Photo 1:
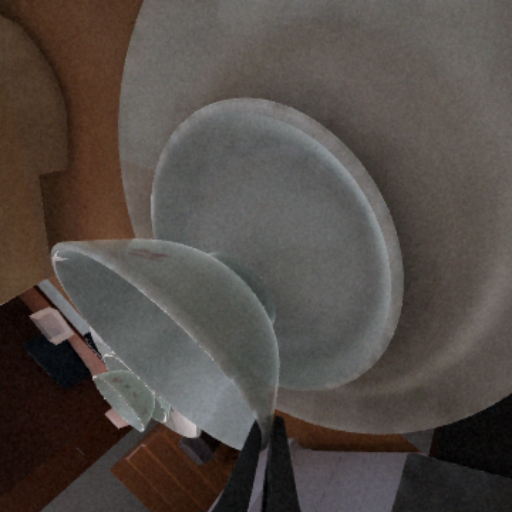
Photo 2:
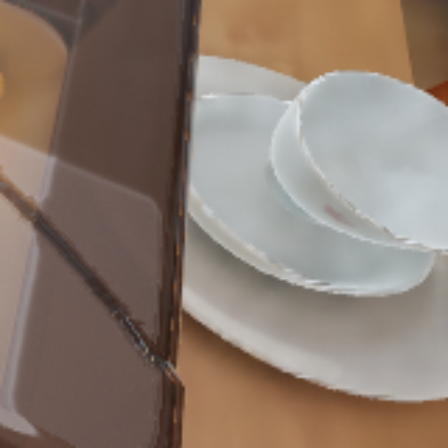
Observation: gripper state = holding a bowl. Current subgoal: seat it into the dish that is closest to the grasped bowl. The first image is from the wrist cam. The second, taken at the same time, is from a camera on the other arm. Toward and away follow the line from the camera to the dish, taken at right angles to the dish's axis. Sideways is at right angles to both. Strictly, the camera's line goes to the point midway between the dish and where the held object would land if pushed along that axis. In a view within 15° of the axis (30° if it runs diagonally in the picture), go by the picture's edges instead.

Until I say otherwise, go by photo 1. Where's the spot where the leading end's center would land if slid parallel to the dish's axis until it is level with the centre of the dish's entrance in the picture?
(242,291)
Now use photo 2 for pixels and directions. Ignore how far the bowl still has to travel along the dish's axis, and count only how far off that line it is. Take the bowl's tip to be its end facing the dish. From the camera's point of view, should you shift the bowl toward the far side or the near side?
The far side
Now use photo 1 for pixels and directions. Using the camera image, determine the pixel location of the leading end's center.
(237,294)
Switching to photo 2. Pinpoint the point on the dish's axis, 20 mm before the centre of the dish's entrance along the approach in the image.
(326,170)
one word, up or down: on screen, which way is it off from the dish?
down
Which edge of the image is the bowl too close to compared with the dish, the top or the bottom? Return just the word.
bottom
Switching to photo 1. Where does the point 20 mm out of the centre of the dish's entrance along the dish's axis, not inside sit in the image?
(224,304)
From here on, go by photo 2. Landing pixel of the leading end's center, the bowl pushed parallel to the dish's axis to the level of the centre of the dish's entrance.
(298,190)
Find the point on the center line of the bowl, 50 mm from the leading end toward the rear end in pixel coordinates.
(388,160)
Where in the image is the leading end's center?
(305,187)
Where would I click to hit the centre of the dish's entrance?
(299,183)
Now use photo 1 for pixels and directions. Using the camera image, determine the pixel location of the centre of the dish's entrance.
(247,286)
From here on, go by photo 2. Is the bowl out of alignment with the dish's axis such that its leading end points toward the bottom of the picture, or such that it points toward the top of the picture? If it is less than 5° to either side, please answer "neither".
up
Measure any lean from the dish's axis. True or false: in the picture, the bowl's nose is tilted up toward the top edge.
True
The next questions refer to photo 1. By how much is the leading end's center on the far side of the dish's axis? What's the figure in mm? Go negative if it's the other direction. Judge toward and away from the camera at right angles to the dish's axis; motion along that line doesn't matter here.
5.9
